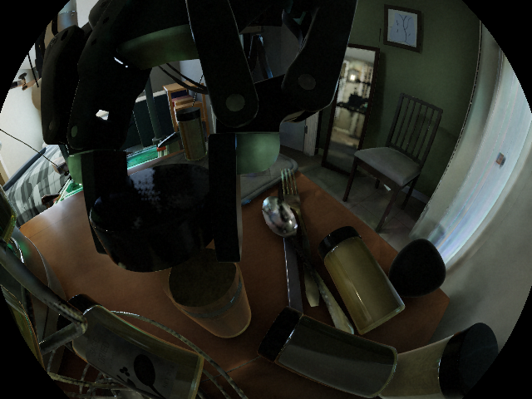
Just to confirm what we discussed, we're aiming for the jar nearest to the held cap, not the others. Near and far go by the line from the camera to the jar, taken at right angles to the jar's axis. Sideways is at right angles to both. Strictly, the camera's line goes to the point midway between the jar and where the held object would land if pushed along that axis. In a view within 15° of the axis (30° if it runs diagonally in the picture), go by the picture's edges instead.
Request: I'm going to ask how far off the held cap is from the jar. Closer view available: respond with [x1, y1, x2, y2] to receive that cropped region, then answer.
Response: [50, 140, 250, 340]
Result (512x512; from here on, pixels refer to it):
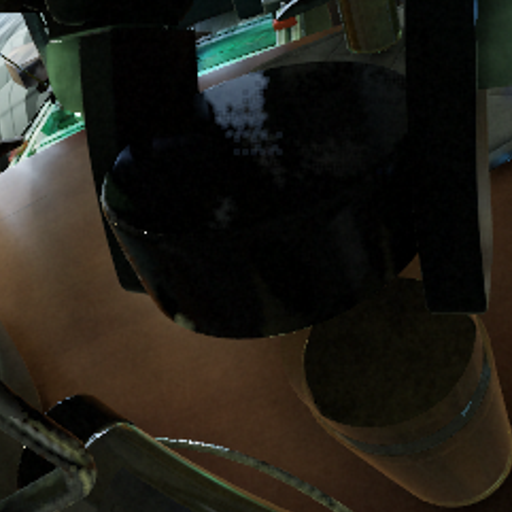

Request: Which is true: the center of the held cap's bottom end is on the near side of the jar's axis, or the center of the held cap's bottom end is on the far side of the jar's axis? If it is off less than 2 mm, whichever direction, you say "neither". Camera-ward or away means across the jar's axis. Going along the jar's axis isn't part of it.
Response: neither

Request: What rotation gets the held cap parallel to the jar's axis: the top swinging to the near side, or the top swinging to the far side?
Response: Near side

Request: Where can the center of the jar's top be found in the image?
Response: (386, 350)

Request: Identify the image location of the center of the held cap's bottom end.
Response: (284, 213)

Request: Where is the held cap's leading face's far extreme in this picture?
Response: (255, 150)

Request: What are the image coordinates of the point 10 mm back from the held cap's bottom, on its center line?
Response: (263, 149)

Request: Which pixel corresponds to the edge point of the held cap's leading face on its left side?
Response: (144, 271)

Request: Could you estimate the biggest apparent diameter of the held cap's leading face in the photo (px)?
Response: 309

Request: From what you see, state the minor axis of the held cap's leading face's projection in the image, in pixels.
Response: 187

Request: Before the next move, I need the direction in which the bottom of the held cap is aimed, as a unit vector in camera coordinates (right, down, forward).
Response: [-0.01, 0.86, 0.52]

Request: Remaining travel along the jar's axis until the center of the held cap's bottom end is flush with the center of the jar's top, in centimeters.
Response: 4.50 cm

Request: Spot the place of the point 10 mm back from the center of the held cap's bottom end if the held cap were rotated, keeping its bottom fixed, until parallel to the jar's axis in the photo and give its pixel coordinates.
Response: (256, 158)

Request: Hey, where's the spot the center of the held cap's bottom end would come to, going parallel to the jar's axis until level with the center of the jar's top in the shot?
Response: (373, 359)

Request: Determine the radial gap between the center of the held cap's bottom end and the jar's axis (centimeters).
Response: 0.35
